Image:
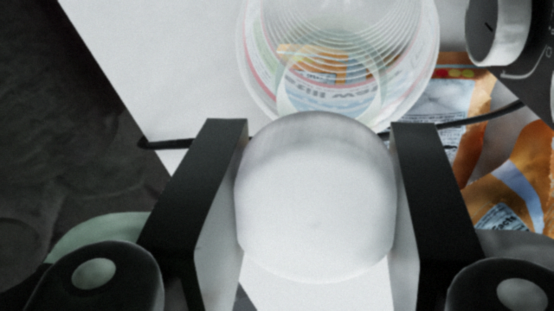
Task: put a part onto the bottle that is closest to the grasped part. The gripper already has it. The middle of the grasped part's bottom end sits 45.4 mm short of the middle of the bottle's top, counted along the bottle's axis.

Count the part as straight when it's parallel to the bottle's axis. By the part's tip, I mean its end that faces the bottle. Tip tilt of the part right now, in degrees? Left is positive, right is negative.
+2.1°
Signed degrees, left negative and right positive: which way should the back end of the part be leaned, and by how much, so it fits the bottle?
-2.1°
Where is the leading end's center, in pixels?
[315, 183]
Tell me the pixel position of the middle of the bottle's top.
[330, 86]
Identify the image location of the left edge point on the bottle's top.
[274, 79]
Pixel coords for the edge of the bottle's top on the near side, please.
[337, 30]
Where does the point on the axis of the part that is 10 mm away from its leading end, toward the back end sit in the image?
[313, 217]
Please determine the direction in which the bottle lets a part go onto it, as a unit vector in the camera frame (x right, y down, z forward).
[0.14, -0.48, 0.87]
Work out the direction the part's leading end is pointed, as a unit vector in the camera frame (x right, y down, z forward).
[0.10, -0.49, 0.87]
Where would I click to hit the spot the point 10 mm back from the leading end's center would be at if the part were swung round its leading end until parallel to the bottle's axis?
[311, 217]
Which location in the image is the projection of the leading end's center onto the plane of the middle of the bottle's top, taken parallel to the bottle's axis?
[328, 87]
